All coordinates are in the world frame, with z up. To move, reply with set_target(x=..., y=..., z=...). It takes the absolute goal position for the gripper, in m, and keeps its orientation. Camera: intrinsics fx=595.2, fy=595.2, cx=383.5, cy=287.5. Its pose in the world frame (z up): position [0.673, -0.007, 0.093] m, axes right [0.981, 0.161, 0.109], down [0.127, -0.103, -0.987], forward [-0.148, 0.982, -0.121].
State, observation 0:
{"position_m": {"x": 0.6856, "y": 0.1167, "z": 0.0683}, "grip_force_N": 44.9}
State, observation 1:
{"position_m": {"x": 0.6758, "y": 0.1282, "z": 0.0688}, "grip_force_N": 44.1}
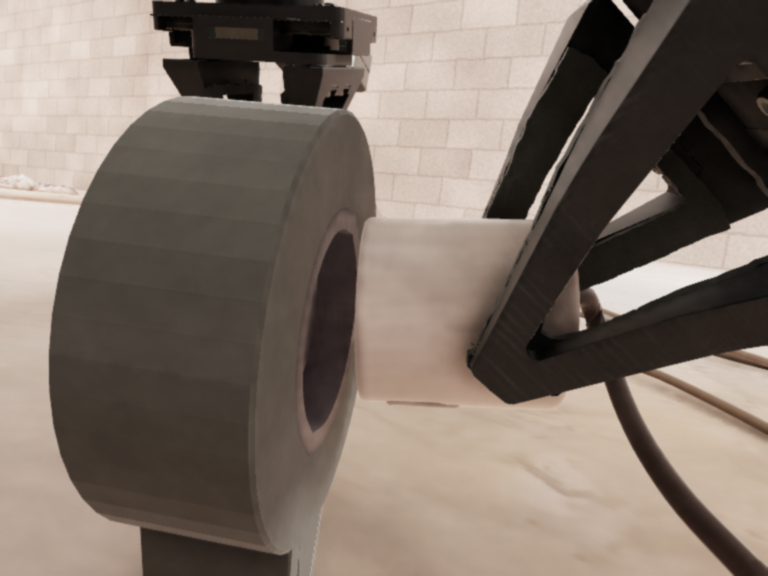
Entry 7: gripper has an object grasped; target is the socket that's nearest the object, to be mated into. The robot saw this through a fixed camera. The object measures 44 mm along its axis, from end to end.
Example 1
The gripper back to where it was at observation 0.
set_target(x=0.6856, y=0.1167, z=0.0683)
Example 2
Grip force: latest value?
44.1 N
